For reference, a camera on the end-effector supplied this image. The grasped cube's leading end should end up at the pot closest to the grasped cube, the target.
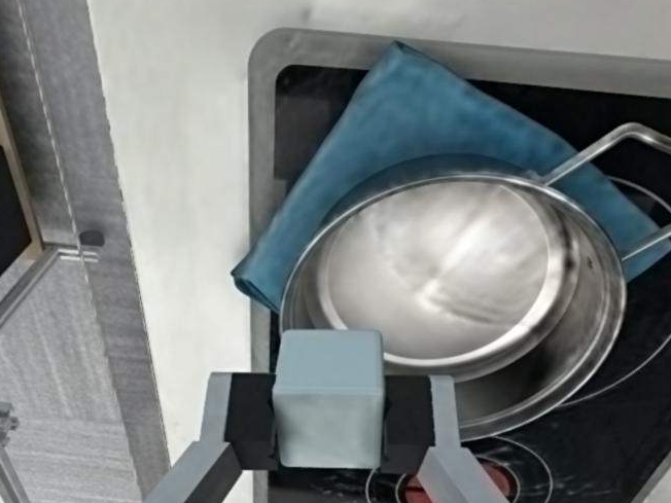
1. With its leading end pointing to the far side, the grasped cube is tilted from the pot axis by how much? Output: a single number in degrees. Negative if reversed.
2
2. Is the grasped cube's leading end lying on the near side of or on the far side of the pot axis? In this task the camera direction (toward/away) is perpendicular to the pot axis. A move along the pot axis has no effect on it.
near side
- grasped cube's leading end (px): (333, 366)
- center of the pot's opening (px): (443, 335)
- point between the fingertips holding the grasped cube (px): (330, 380)
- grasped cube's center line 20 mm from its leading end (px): (329, 423)
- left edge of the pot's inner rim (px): (285, 344)
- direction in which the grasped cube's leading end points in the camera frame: [0.07, -0.64, 0.77]
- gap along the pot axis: 29.4 mm
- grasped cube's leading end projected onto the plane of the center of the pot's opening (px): (338, 299)
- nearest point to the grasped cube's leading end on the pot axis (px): (454, 405)
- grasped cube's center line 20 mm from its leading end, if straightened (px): (328, 425)
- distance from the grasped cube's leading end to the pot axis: 34.1 mm
